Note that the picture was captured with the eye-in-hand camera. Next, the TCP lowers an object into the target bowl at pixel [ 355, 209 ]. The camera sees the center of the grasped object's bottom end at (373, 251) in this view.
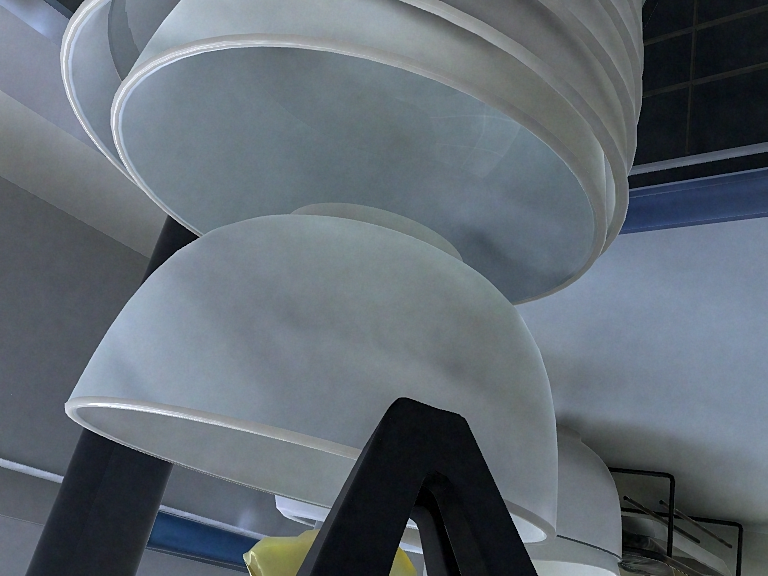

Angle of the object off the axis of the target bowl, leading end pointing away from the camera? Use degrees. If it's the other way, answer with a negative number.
0.2

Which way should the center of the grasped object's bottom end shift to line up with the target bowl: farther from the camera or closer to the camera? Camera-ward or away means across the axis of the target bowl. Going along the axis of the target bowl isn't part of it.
closer

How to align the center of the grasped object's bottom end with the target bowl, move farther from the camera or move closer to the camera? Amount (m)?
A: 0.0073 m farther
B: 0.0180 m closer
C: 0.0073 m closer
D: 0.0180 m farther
B

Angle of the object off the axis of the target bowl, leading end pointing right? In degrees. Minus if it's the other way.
0.0

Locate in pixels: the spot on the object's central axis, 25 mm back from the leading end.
(349, 337)

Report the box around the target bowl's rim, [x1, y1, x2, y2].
[124, 47, 593, 304]

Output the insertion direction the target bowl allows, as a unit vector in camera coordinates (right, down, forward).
[0.24, -0.90, 0.36]

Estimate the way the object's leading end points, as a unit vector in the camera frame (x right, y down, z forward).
[0.24, -0.90, 0.37]

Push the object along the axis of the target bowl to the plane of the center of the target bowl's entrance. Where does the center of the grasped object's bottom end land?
(374, 246)

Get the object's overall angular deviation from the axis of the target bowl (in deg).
0.2

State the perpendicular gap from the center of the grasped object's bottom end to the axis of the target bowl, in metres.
0.0194
